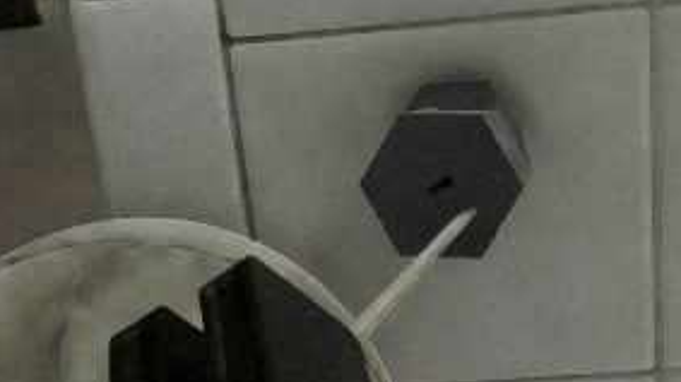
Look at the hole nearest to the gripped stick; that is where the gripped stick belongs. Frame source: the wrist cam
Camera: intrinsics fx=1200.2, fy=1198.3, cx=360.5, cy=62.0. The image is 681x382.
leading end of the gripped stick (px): [465, 215]
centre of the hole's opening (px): [440, 185]
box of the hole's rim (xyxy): [426, 175, 453, 195]
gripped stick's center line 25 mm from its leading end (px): [444, 238]
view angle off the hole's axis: 8.4°
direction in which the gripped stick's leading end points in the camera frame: [0.25, -0.05, 0.97]
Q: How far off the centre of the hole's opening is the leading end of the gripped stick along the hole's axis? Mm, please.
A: Hard to tell when looking along the axis: roughly 1 to 28 mm. A side view would help.
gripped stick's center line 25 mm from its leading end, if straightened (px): [453, 229]
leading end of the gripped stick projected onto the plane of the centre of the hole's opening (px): [468, 212]
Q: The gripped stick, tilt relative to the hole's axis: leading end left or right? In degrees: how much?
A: right, 3.6°
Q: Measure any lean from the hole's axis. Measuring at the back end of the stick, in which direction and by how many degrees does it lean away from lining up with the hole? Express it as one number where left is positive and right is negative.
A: +3.6°
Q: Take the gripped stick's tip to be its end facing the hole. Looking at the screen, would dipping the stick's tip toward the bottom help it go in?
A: Yes
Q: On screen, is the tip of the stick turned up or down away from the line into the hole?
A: up
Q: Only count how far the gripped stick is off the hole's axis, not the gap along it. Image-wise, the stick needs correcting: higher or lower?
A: Higher
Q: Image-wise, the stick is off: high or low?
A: Low
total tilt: 5.3°
